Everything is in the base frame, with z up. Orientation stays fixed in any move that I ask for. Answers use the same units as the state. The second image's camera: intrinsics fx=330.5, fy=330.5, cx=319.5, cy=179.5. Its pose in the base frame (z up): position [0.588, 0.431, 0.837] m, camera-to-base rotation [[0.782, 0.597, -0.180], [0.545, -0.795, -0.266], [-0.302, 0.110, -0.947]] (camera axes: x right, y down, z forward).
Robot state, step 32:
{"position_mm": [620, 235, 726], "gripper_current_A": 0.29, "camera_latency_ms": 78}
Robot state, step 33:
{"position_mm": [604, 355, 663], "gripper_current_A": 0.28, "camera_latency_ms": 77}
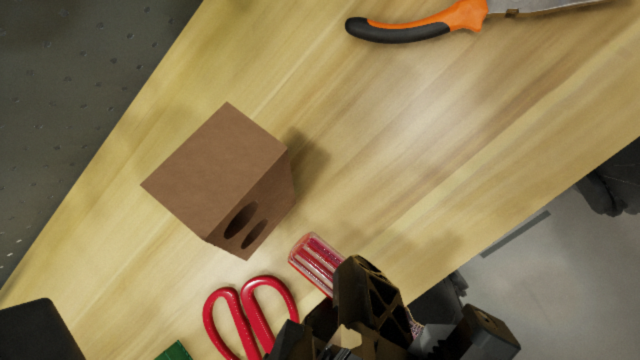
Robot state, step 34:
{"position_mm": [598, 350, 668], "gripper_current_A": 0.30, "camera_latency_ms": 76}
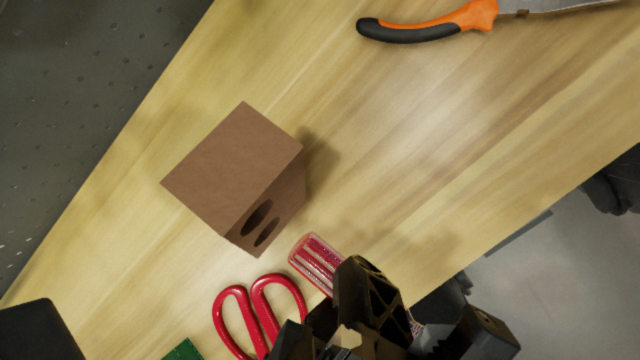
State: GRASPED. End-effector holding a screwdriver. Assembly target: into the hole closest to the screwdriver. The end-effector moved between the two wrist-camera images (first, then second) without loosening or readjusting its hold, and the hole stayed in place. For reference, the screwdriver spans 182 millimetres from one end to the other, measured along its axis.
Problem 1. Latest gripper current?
0.30 A
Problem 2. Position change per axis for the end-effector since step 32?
[-22, 115, -58]
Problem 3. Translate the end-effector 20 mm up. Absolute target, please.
[598, 350, 688]
